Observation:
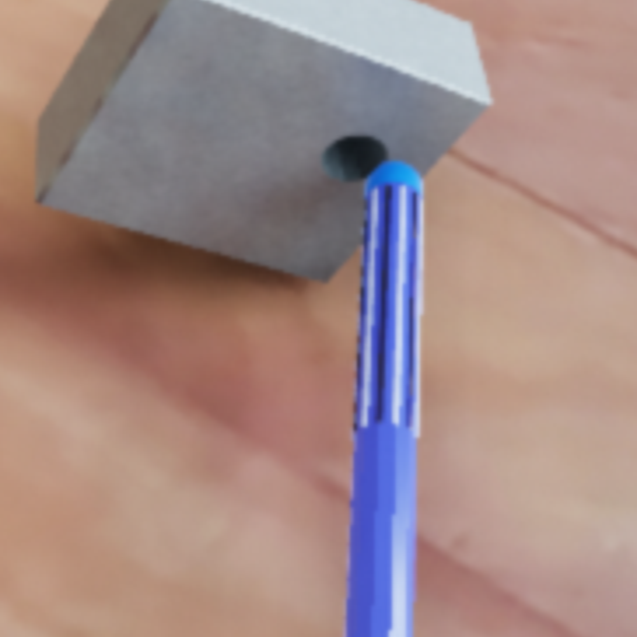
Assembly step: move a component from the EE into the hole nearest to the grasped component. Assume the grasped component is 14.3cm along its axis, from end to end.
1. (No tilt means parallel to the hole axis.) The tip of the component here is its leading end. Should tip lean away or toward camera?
toward
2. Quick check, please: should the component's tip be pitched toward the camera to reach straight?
Yes
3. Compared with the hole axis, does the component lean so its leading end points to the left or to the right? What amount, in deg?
10° right
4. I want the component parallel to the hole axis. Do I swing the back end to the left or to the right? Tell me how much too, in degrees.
10° right
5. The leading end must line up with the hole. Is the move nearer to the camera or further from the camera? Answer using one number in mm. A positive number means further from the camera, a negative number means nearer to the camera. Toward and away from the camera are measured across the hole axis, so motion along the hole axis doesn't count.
0
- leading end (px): (394, 175)
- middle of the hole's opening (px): (354, 158)
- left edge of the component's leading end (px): (366, 177)
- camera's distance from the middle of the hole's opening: 16.7 cm
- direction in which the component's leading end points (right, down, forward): [0.02, -0.82, 0.57]
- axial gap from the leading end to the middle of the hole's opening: 3 mm
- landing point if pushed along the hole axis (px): (390, 154)
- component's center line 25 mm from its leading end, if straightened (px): (428, 346)
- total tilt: 10°
